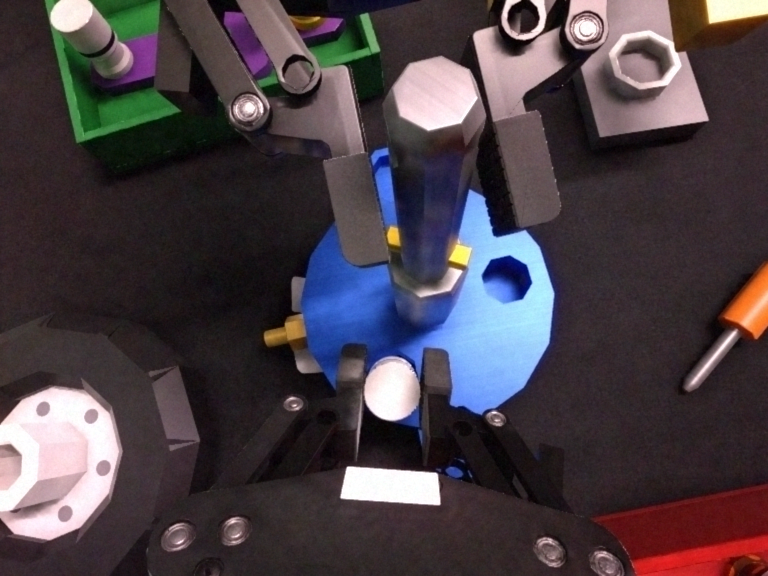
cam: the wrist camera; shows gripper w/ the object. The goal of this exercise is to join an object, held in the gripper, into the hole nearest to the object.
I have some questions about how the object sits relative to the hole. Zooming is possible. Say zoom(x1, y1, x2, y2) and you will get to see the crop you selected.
zoom(340, 330, 460, 450)
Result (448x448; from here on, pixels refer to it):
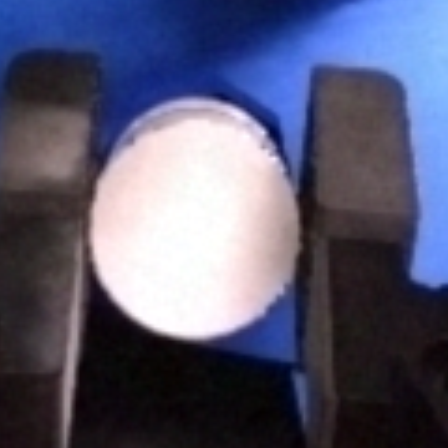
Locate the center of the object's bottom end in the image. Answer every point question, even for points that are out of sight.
[195, 187]
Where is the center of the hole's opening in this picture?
[198, 171]
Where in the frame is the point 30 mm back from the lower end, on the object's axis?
[195, 227]
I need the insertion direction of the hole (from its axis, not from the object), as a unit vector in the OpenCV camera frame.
[0.07, 0.24, 0.97]
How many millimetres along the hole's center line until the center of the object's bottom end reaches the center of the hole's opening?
Hard to tell from nearly end-on: probably 0 to 15 mm. A side view would settle it.
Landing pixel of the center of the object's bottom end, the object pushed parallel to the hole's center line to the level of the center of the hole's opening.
[196, 189]
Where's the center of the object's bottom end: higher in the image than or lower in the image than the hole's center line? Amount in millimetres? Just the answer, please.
Lower, 1.8 mm
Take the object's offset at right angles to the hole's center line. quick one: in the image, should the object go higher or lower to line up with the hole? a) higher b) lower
a
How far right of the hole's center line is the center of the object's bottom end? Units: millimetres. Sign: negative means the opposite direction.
-0.2
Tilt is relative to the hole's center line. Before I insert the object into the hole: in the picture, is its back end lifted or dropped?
Dropped
